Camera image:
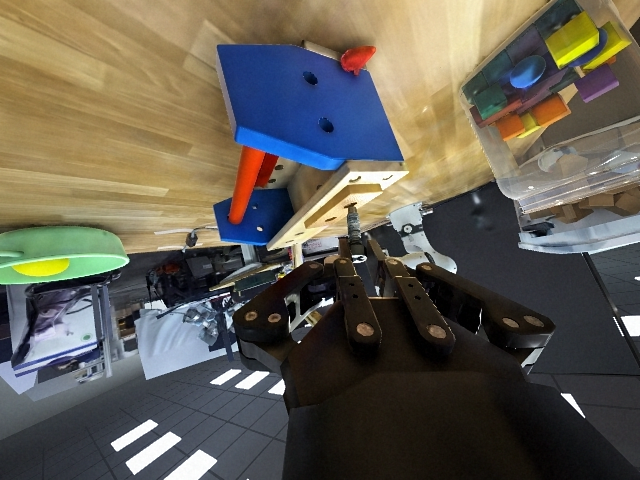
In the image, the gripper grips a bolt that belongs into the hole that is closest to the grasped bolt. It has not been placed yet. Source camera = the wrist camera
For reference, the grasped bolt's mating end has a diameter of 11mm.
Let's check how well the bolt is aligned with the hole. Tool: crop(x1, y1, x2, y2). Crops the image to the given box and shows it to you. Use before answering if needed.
crop(300, 140, 400, 240)
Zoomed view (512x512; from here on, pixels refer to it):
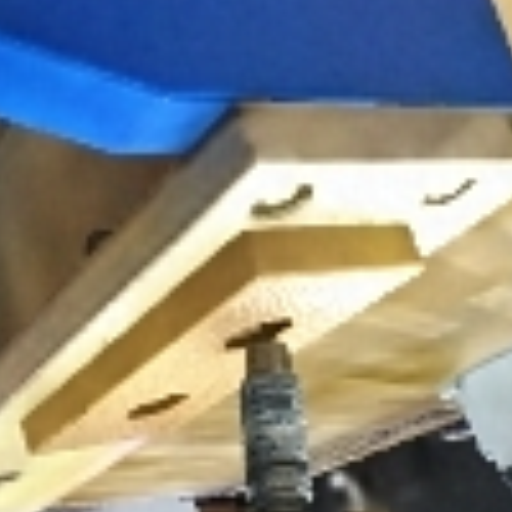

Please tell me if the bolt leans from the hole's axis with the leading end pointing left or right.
Right

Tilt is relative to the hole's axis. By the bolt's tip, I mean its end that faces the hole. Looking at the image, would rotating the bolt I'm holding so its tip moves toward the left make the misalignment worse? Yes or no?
No

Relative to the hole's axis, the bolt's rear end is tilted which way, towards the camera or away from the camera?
Towards

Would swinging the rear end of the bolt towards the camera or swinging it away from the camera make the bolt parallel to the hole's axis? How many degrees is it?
Away, 20 deg

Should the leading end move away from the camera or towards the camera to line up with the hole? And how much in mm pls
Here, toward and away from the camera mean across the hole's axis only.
Unclear from this view: somewhere between 8 mm towards and 8 mm away. A closer look or another angle would help.
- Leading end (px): [266, 350]
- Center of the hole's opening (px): [258, 335]
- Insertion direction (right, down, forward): [-0.29, -0.95, 0.15]
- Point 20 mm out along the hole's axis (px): [292, 436]
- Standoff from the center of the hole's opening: 3 mm
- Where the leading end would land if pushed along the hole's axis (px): [261, 335]
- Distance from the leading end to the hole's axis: 1 mm
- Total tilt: 23 deg
